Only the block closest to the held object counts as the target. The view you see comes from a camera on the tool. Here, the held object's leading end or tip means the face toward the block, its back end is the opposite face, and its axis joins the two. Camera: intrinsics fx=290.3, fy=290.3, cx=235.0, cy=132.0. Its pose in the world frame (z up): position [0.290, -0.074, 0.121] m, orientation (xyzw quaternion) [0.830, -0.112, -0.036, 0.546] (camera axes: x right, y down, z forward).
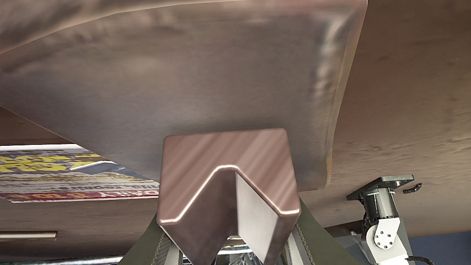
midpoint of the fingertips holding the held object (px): (230, 191)
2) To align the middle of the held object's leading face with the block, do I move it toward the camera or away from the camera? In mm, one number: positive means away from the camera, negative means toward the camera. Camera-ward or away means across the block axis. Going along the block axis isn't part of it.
9
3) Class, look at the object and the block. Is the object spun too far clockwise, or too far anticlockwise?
clockwise
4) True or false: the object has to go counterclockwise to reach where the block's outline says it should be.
True.
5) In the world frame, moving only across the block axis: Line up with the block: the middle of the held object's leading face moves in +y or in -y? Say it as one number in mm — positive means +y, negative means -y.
-9
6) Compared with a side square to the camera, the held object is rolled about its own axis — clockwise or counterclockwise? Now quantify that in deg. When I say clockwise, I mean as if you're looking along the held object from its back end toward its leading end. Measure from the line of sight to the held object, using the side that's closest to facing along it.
1.1° counterclockwise
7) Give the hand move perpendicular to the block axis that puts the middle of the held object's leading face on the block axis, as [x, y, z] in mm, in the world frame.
[-0.5, -8.9, 0.0]
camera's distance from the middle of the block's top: 17.8 cm
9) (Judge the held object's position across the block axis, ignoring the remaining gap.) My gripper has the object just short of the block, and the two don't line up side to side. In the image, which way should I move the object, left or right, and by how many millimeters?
Right, 2 mm
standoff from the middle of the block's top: 13 mm
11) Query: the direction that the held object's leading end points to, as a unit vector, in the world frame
[-0.04, -0.17, -0.98]
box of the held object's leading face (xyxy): [163, 126, 285, 212]
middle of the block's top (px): (231, 162)
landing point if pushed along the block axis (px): (228, 158)
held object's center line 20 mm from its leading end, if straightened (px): (231, 216)
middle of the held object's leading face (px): (229, 179)
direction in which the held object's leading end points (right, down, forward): [-0.06, -0.83, 0.56]
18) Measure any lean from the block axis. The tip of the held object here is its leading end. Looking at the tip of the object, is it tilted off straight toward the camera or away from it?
Away
